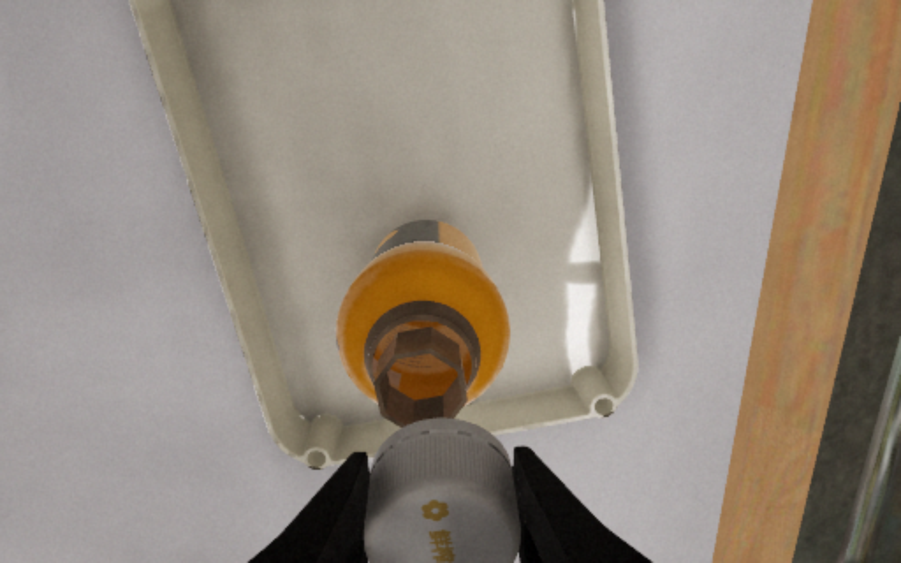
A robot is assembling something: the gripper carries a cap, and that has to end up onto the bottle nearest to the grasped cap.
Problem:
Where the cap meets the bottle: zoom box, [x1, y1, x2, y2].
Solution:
[270, 223, 610, 563]
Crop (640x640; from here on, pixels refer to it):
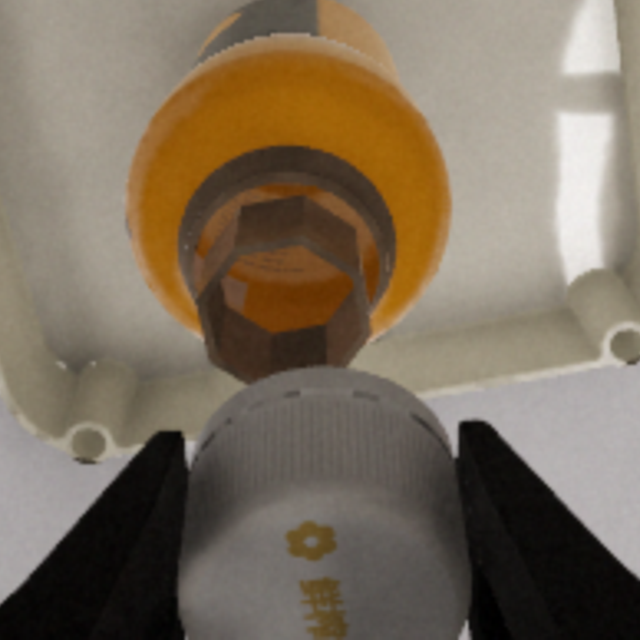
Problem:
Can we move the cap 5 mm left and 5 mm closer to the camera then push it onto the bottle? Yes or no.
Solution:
No. Tilt the cap's rear end 7° closer to the camera, pivoting on its leading end. Then make that move, and push it straight on.
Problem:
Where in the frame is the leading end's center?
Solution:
[322, 473]
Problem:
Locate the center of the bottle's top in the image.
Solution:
[284, 318]
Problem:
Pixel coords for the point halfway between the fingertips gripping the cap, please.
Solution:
[322, 469]
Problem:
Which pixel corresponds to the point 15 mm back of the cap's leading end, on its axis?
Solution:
[324, 578]
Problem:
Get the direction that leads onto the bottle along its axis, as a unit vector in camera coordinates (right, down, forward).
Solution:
[-0.03, -0.28, 0.96]
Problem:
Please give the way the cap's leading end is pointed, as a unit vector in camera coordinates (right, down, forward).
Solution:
[-0.03, -0.39, 0.92]
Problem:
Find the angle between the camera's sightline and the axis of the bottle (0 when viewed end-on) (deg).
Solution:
28°
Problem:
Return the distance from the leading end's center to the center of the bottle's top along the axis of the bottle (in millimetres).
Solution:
28 mm
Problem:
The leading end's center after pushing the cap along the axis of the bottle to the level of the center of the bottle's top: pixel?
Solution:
[320, 350]
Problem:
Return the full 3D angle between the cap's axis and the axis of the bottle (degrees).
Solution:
7°
